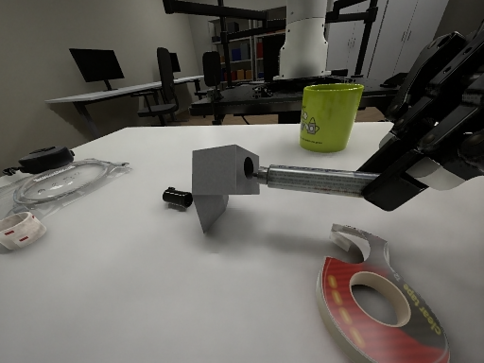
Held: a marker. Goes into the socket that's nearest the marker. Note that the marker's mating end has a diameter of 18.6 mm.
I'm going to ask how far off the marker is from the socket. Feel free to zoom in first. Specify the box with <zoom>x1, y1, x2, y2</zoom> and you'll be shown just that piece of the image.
<zoom>220, 120, 340, 240</zoom>
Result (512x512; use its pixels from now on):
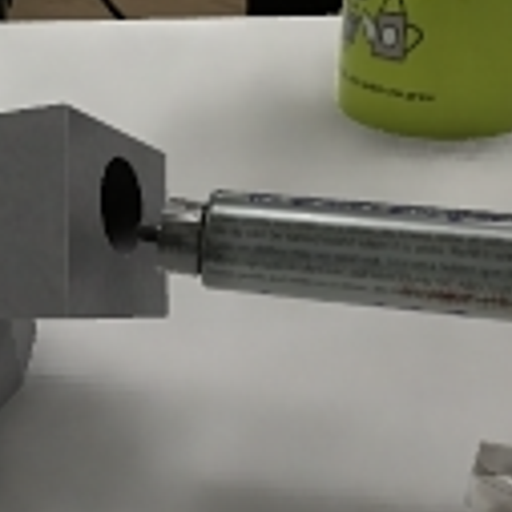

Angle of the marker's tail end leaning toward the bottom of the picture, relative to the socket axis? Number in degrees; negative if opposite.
9

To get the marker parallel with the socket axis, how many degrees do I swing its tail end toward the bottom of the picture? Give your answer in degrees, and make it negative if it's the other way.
-9

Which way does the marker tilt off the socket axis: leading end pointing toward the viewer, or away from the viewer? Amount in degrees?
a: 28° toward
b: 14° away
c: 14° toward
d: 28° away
c

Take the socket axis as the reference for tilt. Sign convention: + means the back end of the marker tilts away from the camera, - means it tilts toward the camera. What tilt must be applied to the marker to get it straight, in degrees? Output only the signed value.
-14

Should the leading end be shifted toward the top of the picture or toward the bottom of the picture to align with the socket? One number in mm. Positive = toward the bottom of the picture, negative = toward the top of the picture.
-4.8
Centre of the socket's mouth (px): (122, 206)
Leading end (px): (135, 230)
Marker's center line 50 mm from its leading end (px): (415, 256)
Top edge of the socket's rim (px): (119, 156)
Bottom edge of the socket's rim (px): (126, 255)
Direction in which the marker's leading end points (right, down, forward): [-0.97, -0.10, 0.22]
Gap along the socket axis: 3.1 mm
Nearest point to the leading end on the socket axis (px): (137, 205)
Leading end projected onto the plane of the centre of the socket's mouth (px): (120, 231)
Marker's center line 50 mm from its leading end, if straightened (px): (422, 213)
